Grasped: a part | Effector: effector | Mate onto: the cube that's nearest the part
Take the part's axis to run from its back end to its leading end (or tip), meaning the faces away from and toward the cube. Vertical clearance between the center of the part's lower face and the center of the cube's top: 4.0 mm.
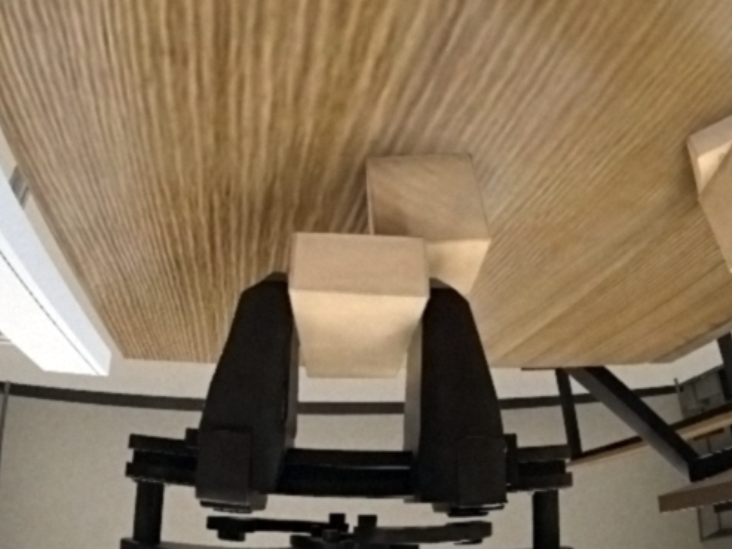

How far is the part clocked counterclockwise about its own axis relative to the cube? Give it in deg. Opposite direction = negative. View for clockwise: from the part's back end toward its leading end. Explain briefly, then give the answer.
Across its leading end, its midline runs from (301, 294) to (408, 297)
Matched to the cube, that would run from (301, 296) to (408, 295)
So it's rolled about 5° clockwise
Final answer: -5
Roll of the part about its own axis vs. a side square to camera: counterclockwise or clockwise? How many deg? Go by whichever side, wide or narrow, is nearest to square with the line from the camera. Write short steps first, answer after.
Across its leading end, its midline runs from (301, 294) to (408, 297)
Square to the camera, that would run from (301, 295) to (408, 296)
So it's rolled about 2° clockwise
Final answer: 2° clockwise
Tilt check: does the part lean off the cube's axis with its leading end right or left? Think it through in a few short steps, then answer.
Leading end at (354, 296)
10 mm back along its center line: (354, 330)
If it were straight, that would be at (357, 330)
The difference has a component of 2.7 px left
At about 3.87 px/mm, that's 2.7 / 3.87 = 0.7 mm
Its back end leans asin(0.7 / 10) = 4° that way, so its leading end points right
Final answer: Right
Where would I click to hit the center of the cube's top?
(429, 273)
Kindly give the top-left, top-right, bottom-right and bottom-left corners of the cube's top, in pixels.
(374, 246), (494, 238), (471, 294), (375, 302)
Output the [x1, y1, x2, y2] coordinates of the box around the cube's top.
[374, 238, 494, 302]
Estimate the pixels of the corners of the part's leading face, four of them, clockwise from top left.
(292, 230), (427, 234), (394, 338), (307, 335)
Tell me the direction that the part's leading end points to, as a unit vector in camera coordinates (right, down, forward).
[0.03, -0.90, 0.43]
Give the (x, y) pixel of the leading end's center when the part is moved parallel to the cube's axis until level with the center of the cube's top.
(354, 282)
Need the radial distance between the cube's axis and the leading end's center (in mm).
20.5
